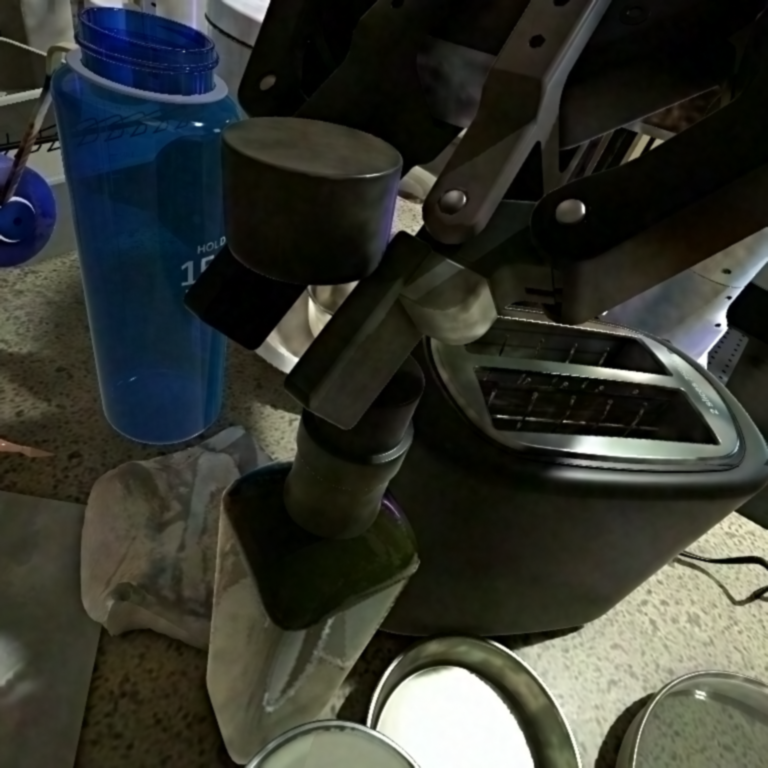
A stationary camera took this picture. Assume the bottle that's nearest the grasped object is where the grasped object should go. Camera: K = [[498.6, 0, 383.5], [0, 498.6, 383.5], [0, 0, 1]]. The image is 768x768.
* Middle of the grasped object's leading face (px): [307, 247]
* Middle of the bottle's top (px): [376, 369]
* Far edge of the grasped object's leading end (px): [321, 218]
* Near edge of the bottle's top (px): [370, 405]
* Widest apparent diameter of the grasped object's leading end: 159 px
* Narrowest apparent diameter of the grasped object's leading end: 71 px
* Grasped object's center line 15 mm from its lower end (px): [313, 167]
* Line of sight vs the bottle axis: 49.8°
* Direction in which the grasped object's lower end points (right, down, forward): [-0.16, 0.75, 0.64]
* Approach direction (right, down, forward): [-0.26, 0.70, 0.66]
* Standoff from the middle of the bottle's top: 0.0286 m
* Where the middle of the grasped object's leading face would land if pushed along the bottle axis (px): [287, 357]
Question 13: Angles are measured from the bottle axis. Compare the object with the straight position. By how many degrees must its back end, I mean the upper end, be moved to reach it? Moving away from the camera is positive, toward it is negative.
-2.5°
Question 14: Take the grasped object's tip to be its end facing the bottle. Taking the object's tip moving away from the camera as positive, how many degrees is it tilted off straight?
-2.5°
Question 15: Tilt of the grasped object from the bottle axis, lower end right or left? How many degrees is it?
Right, 6.2°
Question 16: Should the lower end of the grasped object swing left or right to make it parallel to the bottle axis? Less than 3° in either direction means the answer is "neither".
Left
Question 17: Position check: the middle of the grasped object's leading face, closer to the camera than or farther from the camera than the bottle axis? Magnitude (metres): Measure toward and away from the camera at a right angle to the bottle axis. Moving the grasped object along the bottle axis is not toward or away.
Closer, 0.0044 m
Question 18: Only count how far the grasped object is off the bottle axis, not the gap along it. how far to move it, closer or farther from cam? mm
farther, 4.4 mm
